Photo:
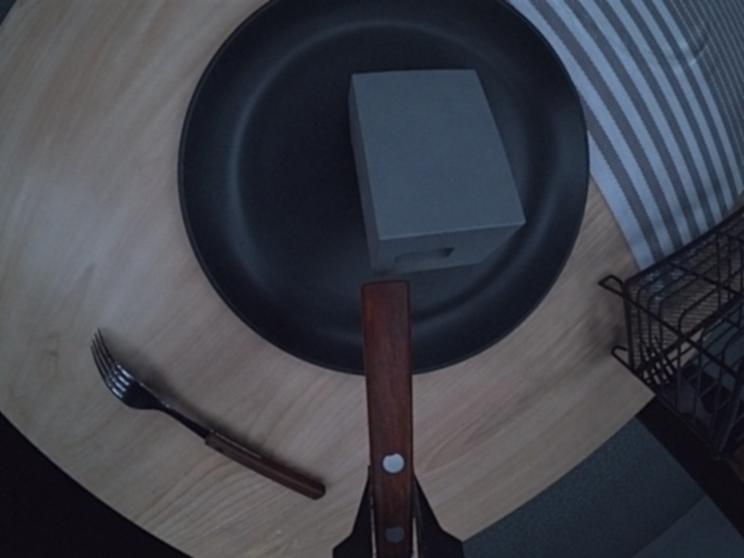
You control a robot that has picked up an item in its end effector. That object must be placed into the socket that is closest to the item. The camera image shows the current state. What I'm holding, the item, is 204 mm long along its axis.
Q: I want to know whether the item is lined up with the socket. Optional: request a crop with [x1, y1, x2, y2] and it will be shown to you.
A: [230, 160, 550, 480]
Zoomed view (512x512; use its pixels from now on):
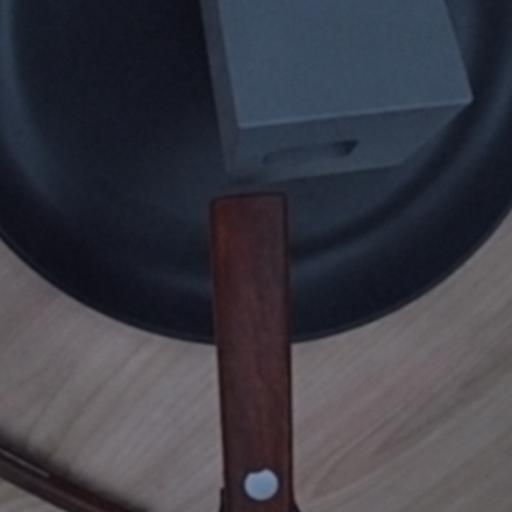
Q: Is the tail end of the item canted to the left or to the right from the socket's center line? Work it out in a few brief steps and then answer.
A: Leading end at x=247, y=196
50 mm back along its center line: x=256, y=426
If it were straight, that would be at x=281, y=423
The difference has a component of 25.2 px to the left
At about 4.72 px/mm, that's 25.2 / 4.72 = 5.3 mm
Its tail end leans asin(5.3 / 50) = 6° that way, so its leading end points to the right
Answer: left
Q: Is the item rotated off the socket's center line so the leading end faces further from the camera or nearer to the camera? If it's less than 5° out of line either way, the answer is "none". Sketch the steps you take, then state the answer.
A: Leading end at x=247, y=196
50 mm back along its center line: x=256, y=426
If it were straight, that would be at x=281, y=423
The difference has a component of 1.3 px nearer to the camera
At about 0.89 px/mm, that's 1.3 / 0.89 = 1.5 mm
Its tail end leans asin(1.5 / 50) = 2° that way, so its leading end points further from the camera
Answer: none
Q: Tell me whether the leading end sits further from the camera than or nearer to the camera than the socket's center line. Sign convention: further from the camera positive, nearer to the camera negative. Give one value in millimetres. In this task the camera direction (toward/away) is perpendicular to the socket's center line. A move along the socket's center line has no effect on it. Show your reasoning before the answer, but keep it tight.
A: Leading end at x=247, y=196, socket at x=309, y=153
Gap along the axis ≈ 5.2 mm
Pushed straight in, it lands at x=243, y=173
Its miss has a component of 8.6 px further from the camera
Scale that way ≈ 1.14 px/mm
Offset = 8.6 / 1.14 = 7.5 mm
Answer: 7.5
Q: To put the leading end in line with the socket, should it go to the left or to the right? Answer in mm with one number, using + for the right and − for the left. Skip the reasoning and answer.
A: 14.5
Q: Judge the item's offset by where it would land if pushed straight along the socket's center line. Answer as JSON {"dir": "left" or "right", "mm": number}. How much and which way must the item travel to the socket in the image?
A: {"dir": "right", "mm": 14.5}
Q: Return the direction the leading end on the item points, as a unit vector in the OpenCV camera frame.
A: [-0.03, -0.97, 0.23]
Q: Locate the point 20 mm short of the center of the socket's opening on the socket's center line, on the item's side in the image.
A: x=325, y=248
